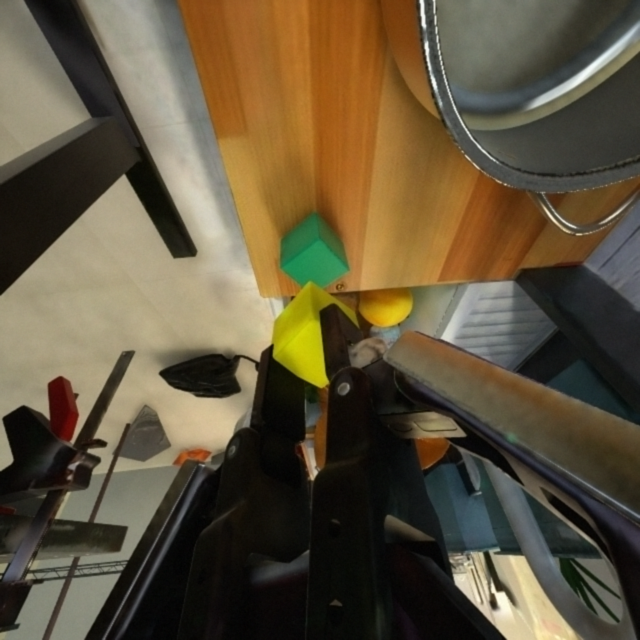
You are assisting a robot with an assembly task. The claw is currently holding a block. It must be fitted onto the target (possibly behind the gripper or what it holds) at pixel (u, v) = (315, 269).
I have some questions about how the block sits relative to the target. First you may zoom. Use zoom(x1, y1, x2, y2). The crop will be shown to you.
zoom(200, 210, 410, 420)
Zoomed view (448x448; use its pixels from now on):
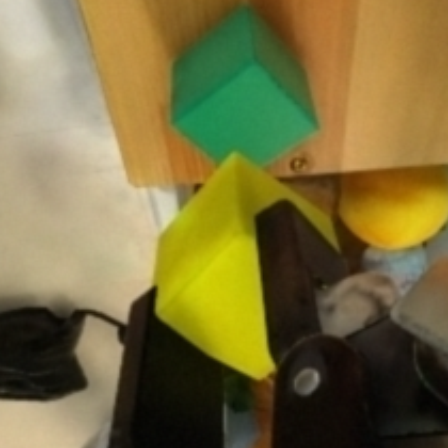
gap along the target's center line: 32 mm
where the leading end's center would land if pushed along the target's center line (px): [236, 139]
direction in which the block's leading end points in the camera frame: [-0.06, -0.59, 0.80]

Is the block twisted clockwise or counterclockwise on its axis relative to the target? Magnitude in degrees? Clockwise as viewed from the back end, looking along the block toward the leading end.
counterclockwise, 11°

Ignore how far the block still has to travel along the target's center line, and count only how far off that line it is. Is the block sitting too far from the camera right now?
Yes
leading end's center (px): [244, 226]

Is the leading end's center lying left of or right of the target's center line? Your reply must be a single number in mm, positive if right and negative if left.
-3

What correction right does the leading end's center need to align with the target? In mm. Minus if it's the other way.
3
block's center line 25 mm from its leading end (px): [249, 299]
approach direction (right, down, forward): [-0.08, -0.75, 0.66]

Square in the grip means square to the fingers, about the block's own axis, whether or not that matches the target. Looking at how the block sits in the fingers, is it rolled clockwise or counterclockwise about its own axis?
counterclockwise
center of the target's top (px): [246, 127]

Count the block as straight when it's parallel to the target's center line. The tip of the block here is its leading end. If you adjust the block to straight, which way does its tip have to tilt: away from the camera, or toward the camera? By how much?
Toward the camera, 13 degrees
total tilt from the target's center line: 13°
